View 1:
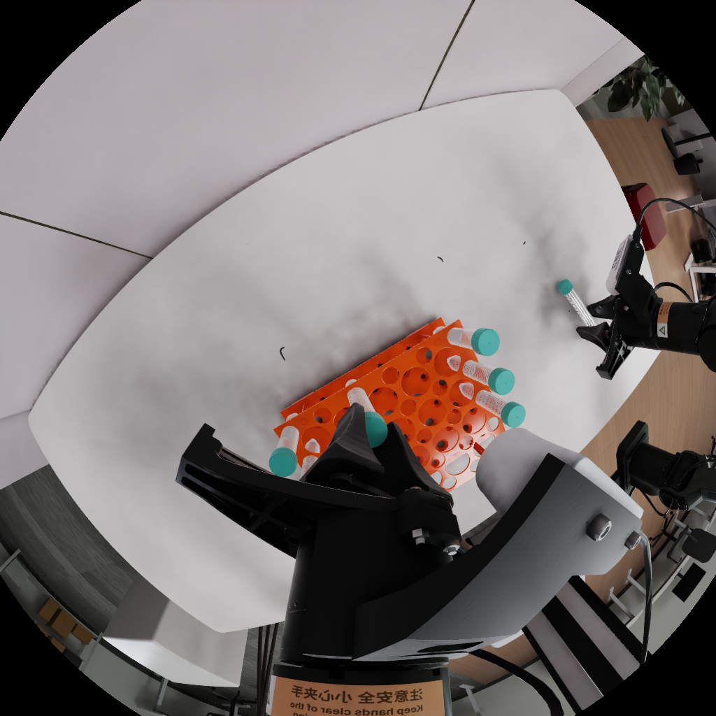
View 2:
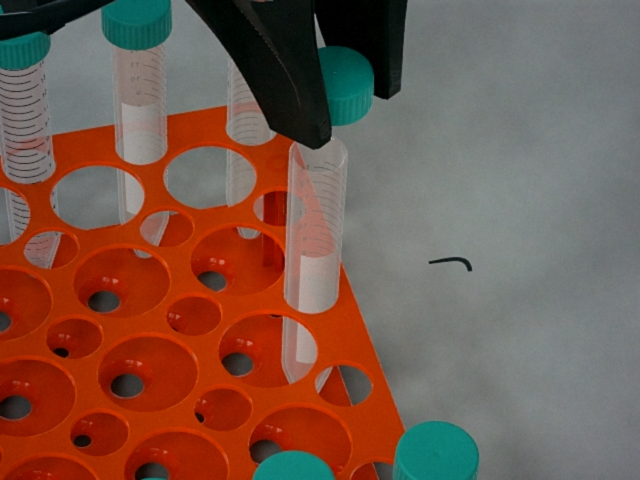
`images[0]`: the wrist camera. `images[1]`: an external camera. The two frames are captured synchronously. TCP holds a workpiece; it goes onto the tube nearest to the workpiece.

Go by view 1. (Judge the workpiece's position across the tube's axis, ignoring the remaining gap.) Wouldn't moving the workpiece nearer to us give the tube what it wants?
No
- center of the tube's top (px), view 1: (366, 419)
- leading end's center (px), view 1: (368, 426)
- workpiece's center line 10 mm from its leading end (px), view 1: (371, 432)
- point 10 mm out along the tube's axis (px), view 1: (368, 424)
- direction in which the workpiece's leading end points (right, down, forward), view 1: [-0.13, -0.16, 0.98]
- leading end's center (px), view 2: (334, 98)
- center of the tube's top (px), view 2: (318, 153)
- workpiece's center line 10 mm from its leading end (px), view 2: (335, 73)
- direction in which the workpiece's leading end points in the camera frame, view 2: [-0.03, 0.66, 0.76]
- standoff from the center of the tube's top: 21.0 mm
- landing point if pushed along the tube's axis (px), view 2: (331, 152)
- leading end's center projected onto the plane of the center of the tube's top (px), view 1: (364, 415)

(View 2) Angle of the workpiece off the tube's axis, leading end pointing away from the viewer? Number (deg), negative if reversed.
1
